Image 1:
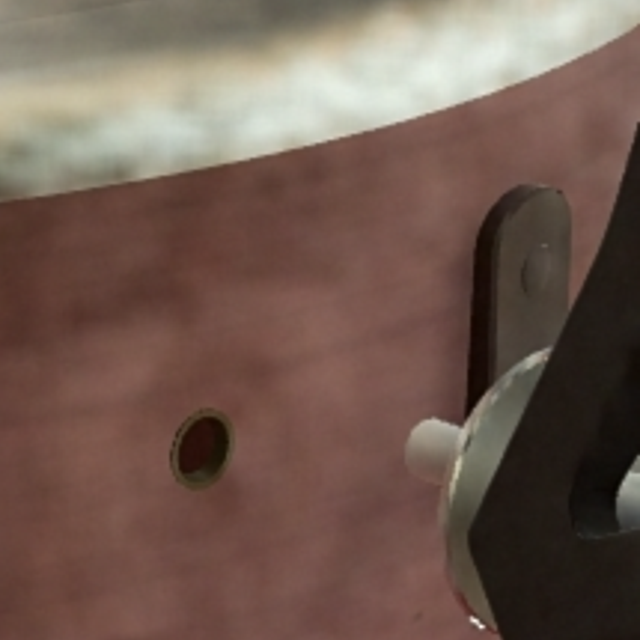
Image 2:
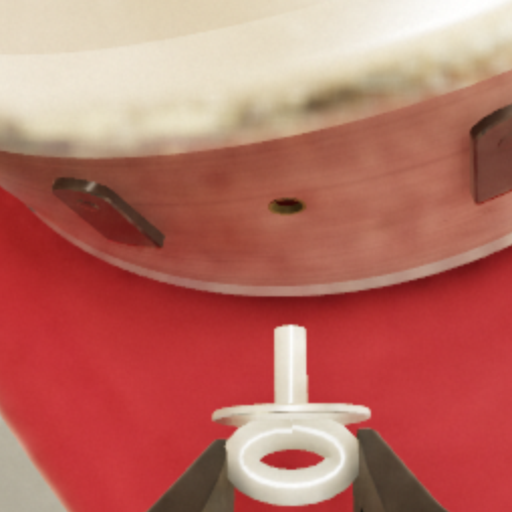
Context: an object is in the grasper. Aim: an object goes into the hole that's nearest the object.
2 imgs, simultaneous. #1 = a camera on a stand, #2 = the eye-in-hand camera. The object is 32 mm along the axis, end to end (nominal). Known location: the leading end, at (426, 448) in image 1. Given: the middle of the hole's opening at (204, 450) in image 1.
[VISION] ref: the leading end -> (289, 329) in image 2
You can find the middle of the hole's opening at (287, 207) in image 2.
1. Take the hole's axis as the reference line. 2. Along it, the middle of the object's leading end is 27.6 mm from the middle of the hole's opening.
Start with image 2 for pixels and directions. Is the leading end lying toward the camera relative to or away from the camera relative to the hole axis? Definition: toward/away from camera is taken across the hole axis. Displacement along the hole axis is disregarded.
Toward
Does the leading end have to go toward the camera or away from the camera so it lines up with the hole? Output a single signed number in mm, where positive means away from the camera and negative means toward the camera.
+7.5
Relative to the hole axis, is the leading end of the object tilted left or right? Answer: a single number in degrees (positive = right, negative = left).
+0.4
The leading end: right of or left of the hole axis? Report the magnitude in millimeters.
Left, 0.2 mm
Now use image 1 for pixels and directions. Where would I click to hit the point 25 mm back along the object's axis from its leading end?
(625, 518)
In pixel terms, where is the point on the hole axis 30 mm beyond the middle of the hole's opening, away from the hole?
(426, 534)
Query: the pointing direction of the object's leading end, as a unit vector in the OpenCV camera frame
[-0.60, -0.25, 0.76]
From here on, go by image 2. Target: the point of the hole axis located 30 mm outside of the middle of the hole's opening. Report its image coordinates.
(291, 350)
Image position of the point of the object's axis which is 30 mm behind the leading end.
(292, 496)
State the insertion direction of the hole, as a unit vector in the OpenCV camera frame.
[-0.02, -0.88, 0.48]
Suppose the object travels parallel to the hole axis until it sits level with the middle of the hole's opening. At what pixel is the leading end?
(285, 191)
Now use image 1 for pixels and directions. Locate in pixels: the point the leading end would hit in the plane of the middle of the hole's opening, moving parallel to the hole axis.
(221, 373)
